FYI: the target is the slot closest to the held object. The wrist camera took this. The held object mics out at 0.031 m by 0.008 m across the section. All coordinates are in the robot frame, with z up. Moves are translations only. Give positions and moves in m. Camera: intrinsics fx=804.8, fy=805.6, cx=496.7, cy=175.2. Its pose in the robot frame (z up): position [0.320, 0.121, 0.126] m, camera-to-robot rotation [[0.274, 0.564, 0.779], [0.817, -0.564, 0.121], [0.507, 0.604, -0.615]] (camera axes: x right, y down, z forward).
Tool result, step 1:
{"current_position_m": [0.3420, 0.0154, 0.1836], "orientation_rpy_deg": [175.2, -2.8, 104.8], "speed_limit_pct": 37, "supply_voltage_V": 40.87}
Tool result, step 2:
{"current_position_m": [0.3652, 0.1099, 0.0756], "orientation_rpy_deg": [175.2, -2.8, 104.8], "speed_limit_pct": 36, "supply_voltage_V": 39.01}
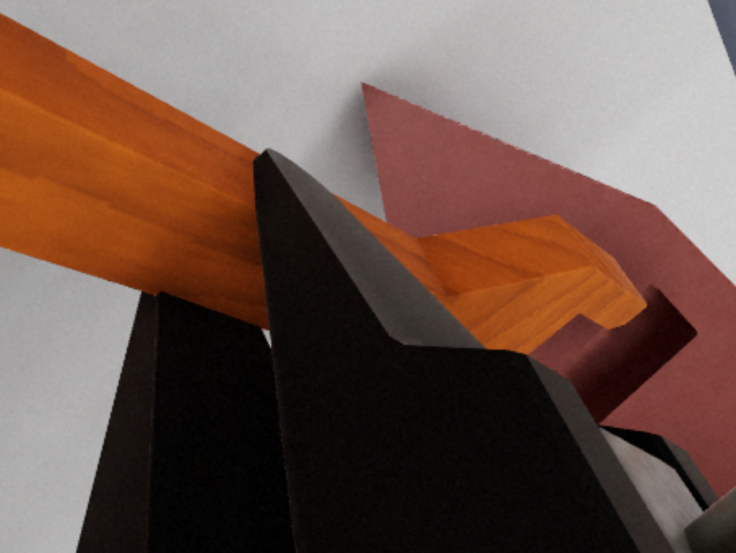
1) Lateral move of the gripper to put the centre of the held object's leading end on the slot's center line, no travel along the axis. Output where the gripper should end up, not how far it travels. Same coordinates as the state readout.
[0.3652, 0.1099, 0.0754]
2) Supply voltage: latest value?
39.01 V
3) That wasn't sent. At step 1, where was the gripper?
[0.3420, 0.0154, 0.1836]
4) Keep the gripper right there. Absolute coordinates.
[0.3652, 0.1099, 0.0756]
